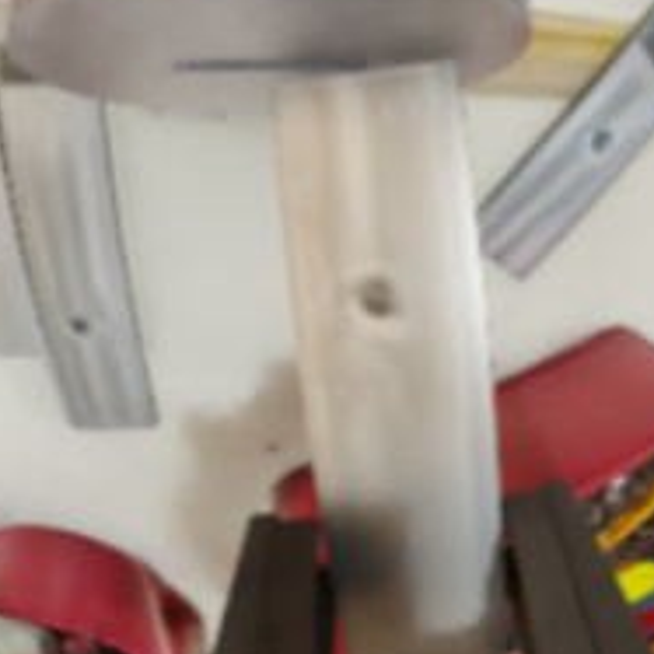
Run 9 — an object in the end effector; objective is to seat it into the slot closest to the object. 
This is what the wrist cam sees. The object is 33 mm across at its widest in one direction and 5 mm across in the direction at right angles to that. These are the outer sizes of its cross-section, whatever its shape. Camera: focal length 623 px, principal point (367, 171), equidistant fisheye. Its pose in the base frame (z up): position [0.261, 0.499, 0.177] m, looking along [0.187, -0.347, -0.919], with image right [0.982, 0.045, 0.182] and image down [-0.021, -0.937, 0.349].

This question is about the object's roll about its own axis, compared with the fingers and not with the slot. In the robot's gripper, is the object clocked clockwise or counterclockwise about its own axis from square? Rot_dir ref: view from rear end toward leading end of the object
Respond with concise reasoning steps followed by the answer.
Across its leading end, its midline runs from (271, 90) to (457, 62)
Square in the fingers, that would run from (267, 87) to (456, 65)
So it's rolled about 10° counterclockwise
=> counterclockwise
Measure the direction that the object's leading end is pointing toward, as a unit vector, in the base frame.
[-0.07, 0.90, -0.43]
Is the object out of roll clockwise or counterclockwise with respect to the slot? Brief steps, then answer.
Across its leading end, its midline runs from (271, 90) to (457, 62)
Matched to the slot, that would run from (266, 82) to (452, 70)
So it's rolled about 22° counterclockwise
=> counterclockwise
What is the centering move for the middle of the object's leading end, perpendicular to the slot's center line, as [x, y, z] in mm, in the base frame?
[-15.8, -1.6, -3.3]
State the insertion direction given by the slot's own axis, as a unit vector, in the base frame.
[0.00, 0.90, -0.44]
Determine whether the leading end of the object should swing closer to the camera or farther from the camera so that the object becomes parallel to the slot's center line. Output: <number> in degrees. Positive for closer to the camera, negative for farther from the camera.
-1
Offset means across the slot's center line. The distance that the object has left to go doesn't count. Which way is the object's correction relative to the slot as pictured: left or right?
Left
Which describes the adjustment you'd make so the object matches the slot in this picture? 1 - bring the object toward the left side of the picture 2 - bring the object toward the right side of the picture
1
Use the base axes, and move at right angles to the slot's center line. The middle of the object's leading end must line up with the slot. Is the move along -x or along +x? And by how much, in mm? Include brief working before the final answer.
Move right ≈ -16.1 mm, along [0.99, 0.05, 0.10]
Move farther from the camera ≈ 1.9 mm, along [0.11, -0.44, -0.89]
x: -16.1 × 0.99 + 1.9 × 0.11 = -15.7 mm
=> -x, 15.7 mm
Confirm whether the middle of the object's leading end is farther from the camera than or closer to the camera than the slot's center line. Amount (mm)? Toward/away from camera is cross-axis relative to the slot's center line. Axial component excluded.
Can't tell exactly from this view: somewhere between 6.0 mm closer and 4.0 mm farther. I'd look again from closer, or from another side.
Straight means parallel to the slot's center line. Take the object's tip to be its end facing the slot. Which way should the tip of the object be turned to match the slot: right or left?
Right
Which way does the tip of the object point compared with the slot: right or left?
Left
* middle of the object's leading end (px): (362, 75)
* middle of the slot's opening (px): (269, 65)
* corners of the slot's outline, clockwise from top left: (169, 61), (369, 60), (362, 70), (173, 71)
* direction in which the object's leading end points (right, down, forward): [-0.11, -0.99, 0.07]
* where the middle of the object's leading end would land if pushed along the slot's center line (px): (361, 59)
